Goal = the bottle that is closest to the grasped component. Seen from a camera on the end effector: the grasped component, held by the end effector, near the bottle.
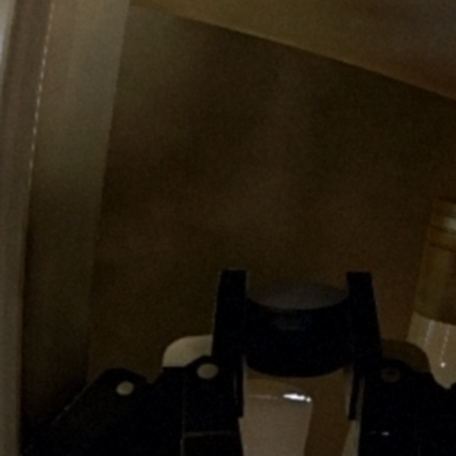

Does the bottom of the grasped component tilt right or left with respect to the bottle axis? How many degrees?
right, 8 deg

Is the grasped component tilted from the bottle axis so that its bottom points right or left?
right

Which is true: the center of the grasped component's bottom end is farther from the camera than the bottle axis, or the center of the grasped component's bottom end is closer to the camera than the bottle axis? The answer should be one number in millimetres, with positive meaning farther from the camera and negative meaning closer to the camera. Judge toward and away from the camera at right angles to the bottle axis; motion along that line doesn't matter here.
0

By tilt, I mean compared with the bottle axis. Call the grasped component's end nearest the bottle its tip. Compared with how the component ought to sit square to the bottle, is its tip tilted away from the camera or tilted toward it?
Away from the camera

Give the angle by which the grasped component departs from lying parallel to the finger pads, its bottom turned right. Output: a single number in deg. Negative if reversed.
0
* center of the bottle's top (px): [270, 396]
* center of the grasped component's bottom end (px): [294, 357]
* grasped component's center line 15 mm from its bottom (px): [295, 307]
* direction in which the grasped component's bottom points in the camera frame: [-0.03, 0.94, 0.35]
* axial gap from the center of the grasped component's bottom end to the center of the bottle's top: 13 mm
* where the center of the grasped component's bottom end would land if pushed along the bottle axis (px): [286, 399]
